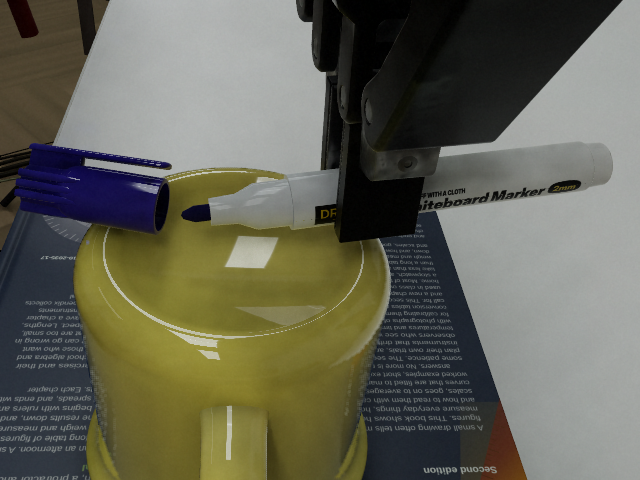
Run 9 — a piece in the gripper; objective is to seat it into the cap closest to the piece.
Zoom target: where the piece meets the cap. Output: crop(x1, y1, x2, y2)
crop(60, 110, 280, 330)
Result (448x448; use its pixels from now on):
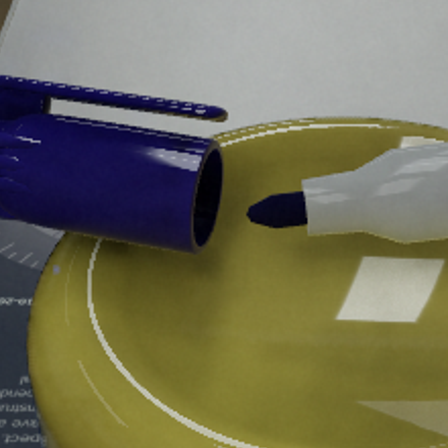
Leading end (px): [246, 215]
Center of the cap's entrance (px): [208, 197]
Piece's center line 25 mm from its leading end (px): [438, 191]
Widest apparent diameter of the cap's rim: 98 px
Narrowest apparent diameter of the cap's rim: 24 px
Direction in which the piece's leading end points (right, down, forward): [-0.97, 0.13, -0.19]
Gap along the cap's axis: 7.2 mm
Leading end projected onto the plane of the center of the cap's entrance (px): [190, 205]
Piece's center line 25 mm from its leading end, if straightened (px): [438, 248]
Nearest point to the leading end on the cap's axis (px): [261, 207]
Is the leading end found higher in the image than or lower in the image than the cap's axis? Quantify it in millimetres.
Lower, 1.4 mm
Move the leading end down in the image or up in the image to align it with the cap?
Up
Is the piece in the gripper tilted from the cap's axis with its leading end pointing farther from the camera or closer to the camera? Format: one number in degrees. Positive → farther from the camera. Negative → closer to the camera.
-13
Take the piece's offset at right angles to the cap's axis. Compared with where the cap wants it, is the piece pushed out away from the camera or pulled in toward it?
Pulled in
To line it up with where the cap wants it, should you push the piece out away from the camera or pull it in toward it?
Push out
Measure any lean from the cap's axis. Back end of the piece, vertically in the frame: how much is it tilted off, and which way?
17°, up
